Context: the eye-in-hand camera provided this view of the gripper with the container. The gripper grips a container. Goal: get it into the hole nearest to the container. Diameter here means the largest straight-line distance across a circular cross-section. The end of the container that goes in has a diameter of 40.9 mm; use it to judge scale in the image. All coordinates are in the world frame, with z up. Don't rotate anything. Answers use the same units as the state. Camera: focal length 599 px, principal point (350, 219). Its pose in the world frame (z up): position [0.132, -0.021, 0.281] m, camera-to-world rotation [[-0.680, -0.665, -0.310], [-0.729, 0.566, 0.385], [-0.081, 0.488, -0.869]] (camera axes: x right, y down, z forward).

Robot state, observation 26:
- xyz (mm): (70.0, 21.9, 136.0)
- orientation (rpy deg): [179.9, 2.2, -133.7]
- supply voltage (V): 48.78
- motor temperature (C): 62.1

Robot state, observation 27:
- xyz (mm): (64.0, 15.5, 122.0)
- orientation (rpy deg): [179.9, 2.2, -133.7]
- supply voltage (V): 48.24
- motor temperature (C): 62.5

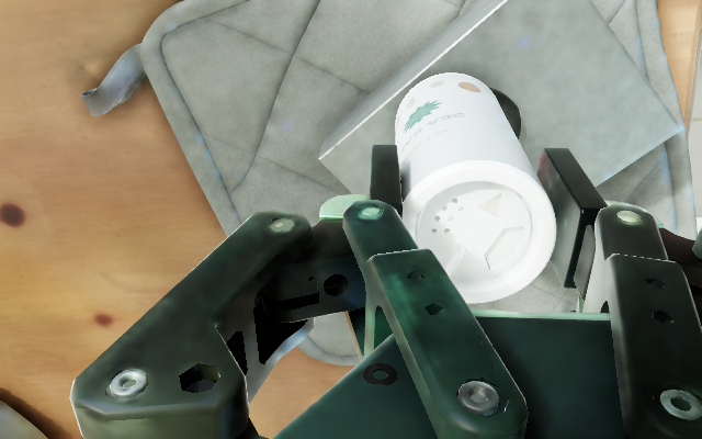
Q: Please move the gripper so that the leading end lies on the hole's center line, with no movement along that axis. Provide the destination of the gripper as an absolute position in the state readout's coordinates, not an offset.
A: (52.3, 14.2, 122.0)
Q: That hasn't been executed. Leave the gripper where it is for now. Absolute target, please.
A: (64.0, 15.5, 122.0)
